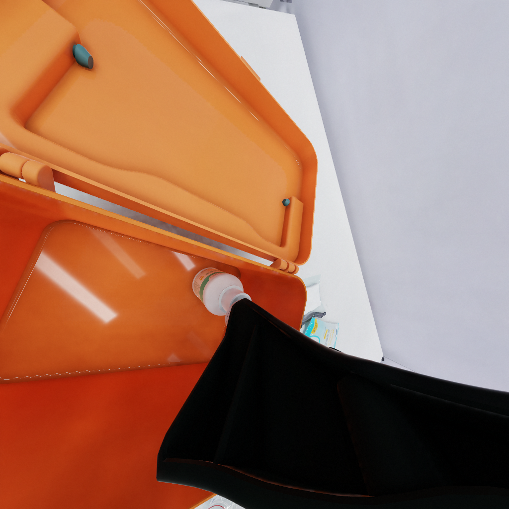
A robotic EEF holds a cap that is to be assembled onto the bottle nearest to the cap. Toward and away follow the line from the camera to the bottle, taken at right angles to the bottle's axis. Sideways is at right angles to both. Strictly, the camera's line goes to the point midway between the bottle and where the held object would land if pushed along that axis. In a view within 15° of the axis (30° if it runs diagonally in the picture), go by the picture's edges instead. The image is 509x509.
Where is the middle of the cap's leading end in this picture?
(240, 315)

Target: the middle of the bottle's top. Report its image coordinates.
(241, 305)

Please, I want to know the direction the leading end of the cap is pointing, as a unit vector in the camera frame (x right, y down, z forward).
[-0.51, -0.12, 0.85]

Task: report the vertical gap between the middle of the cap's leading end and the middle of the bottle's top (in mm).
5.3 mm

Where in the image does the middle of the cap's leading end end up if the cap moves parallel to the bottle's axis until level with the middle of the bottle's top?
(237, 312)
